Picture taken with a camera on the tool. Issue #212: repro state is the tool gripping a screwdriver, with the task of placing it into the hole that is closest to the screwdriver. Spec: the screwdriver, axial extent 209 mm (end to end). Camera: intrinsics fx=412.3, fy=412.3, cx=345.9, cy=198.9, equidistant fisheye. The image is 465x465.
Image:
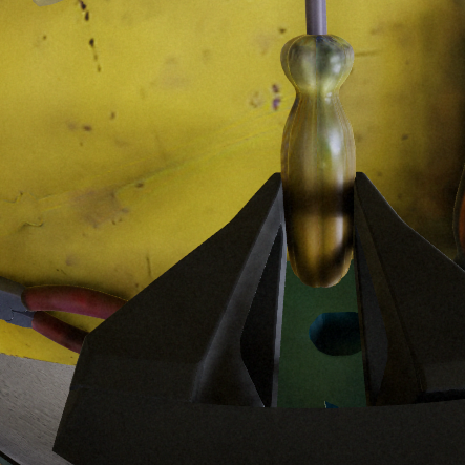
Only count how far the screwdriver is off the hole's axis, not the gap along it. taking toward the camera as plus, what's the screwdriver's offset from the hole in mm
+3.1 mm
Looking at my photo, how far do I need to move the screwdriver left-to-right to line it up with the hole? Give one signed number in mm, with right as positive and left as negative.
+5.5 mm
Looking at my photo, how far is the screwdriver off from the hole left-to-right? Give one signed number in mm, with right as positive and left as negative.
-5.5 mm
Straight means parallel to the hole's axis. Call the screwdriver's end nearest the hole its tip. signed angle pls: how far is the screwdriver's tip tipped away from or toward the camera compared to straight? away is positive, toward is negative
-4°
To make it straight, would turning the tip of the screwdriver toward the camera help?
No
